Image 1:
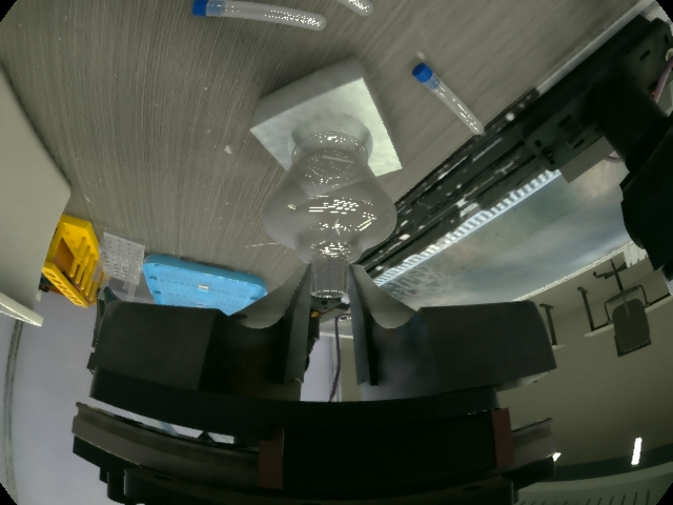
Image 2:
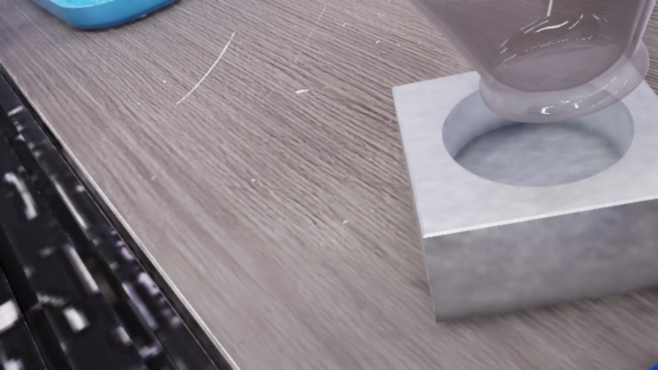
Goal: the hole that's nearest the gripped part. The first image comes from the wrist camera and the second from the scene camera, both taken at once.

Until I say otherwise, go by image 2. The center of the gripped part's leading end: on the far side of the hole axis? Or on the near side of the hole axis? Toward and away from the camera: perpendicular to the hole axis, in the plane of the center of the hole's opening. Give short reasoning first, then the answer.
Image 2: leading end at (561, 79), hole at (534, 126)
Image 1: leading end at (330, 156), hole at (330, 147)
Let g be the gap along the axis, d the offset away from image 2's camera, and s the offset to the right in image 2
s ≈ 8.1 mm
In image 2 it looks 14.5 mm out along the axis: 0.8 g + 0.6 d - 0.01 s = 14.5
In image 1 it looks -0.3 mm across the axis (right is positive): -0.98 d - 0.17 s = -0.3
Solving: g = 19.1 mm, d = -1.1 mm
So: Near side
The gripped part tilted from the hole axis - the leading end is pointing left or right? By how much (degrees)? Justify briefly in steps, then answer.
Leading end at (561, 79)
20 mm back along its center line: (550, 21)
If it were straight, that would be at (562, 21)
The difference has a component of 12.2 px left
At about 3.59 px/mm, that's 12.2 / 3.59 = 3.4 mm
Its back end leans asin(3.4 / 20) = 10° that way, so its leading end points right
So: Right, 10 deg
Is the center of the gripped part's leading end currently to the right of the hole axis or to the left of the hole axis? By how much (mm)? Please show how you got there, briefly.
Leading end at (561, 79), hole at (534, 126)
Gap along the axis ≈ 19.0 mm
Pushed straight in, it lands at (559, 127)
Its miss has a component of 25.5 px right
Scale that way ≈ 3.15 px/mm
Offset = 25.5 / 3.15 = 8.1 mm
So: Right, 8.1 mm
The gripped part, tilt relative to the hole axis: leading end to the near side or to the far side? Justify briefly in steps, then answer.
Leading end at (561, 79)
20 mm back along its center line: (550, 21)
If it were straight, that would be at (562, 21)
The difference has a component of 1.5 px to the far side
At about 1.64 px/mm, that's 1.5 / 1.64 = 0.9 mm
Its back end leans asin(0.9 / 20) = 3° that way, so its leading end points to the near side
So: Near side
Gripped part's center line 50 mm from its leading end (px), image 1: (329, 224)
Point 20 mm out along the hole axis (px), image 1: (330, 165)
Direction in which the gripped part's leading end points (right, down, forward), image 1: [0.00, -0.95, 0.32]
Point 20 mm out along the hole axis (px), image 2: (534, 75)
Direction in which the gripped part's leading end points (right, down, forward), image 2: [0.35, 0.77, 0.54]
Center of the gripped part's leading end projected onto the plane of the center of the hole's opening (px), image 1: (330, 138)
